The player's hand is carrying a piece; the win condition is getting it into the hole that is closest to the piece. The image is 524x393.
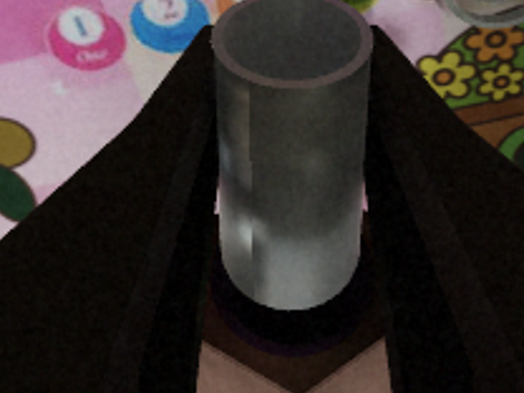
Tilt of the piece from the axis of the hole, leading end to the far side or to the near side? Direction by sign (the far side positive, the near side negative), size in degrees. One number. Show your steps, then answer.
Leading end at (290, 241)
30 mm back along its center line: (291, 116)
If it were straight, that would be at (288, 118)
The difference has a component of 2.0 px to the far side
At about 4.3 px/mm, that's 2.0 / 4.3 = 0.5 mm
Its rear end leans asin(0.5 / 30) = 1° that way, so its leading end points to the near side
Final answer: -1
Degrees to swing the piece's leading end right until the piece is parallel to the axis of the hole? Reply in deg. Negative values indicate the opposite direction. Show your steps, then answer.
Leading end at (290, 241)
30 mm back along its center line: (291, 116)
If it were straight, that would be at (288, 118)
The difference has a component of 2.5 px right
At about 5.86 px/mm, that's 2.5 / 5.86 = 0.4 mm
Its rear end leans asin(0.4 / 30) = 1° that way, so its leading end points left
Final answer: 1
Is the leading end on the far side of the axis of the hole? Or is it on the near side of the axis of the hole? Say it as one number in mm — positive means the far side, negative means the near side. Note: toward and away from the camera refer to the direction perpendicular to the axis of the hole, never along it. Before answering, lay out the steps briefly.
Leading end at (290, 241), hole at (292, 269)
Gap along the axis ≈ 3.4 mm
Pushed straight in, it lands at (290, 254)
Its miss has a component of 15.3 px to the far side
Scale that way ≈ 4.98 px/mm
Offset = 15.3 / 4.98 = 3.1 mm
Final answer: 3.1
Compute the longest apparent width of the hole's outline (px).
144
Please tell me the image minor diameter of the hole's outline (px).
136
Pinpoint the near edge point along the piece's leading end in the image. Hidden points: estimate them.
(290, 310)
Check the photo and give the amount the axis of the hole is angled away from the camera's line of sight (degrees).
36
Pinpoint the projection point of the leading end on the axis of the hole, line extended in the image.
(292, 256)
